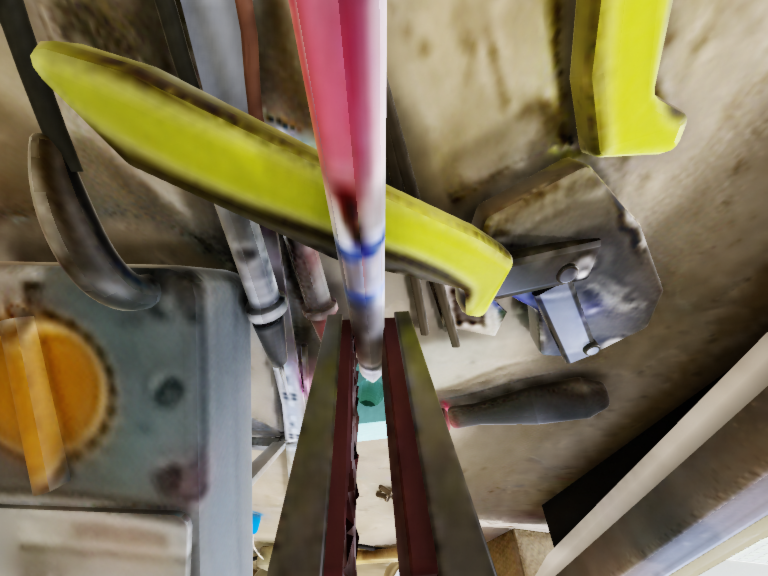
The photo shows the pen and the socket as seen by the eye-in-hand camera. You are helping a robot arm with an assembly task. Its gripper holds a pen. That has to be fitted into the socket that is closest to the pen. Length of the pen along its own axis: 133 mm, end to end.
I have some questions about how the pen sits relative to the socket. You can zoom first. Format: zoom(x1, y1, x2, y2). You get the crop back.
zoom(330, 330, 430, 430)
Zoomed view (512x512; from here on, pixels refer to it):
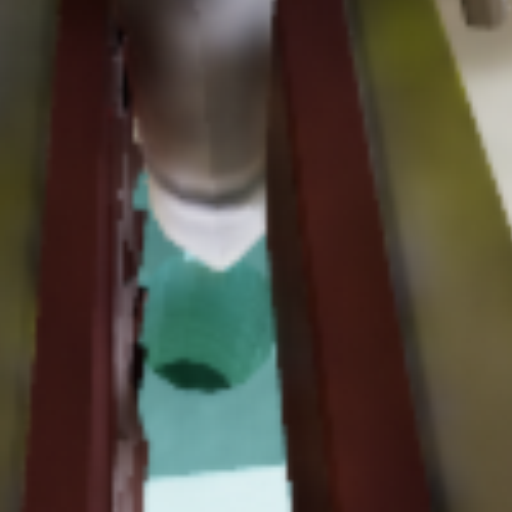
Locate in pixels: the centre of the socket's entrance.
[206, 319]
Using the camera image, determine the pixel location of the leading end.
[219, 256]
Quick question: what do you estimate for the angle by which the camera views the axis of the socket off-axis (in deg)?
14°
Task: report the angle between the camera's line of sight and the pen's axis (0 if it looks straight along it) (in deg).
18°
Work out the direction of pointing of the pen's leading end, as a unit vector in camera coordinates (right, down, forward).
[0.00, 0.60, 0.80]
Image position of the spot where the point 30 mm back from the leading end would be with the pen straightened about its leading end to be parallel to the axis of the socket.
[260, 68]
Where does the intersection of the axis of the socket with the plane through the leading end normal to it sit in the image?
[211, 294]
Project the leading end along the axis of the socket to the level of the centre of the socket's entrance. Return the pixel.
[214, 282]
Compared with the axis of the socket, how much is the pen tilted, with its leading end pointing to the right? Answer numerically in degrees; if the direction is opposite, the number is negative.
6
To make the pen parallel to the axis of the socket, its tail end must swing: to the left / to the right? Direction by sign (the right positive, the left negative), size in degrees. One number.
6
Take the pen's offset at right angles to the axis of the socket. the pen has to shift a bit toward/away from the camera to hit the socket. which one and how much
toward, 2.5 mm
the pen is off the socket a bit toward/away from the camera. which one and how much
away, 2.5 mm
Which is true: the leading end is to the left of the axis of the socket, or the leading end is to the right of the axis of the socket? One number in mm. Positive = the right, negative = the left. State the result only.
0.0
